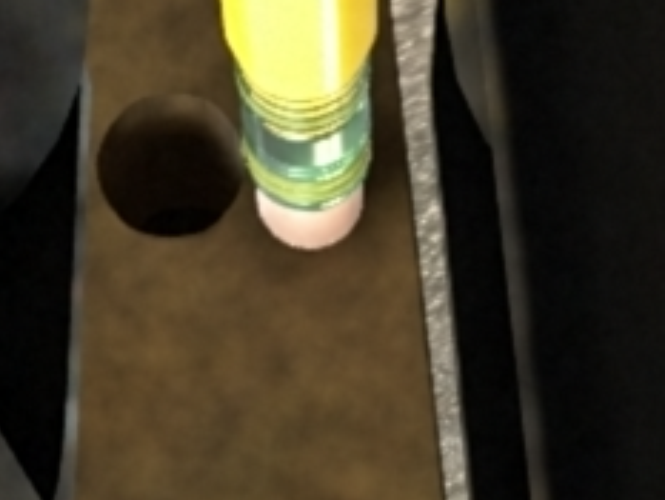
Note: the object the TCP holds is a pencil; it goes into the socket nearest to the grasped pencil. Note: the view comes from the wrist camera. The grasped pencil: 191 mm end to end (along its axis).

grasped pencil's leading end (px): (310, 202)
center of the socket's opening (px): (171, 164)
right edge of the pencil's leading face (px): (362, 197)
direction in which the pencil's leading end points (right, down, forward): [0.03, 0.52, 0.85]
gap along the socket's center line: 2 mm
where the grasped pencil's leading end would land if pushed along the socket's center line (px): (310, 209)
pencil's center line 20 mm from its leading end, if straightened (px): (308, 95)
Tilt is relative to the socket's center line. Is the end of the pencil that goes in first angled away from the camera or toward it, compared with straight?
toward
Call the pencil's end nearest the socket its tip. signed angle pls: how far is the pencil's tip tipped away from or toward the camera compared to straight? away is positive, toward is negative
-4.8°
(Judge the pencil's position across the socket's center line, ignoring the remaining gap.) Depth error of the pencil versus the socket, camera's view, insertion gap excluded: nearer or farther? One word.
nearer
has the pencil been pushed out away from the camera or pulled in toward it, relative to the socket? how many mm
pulled in toward the camera, 4 mm
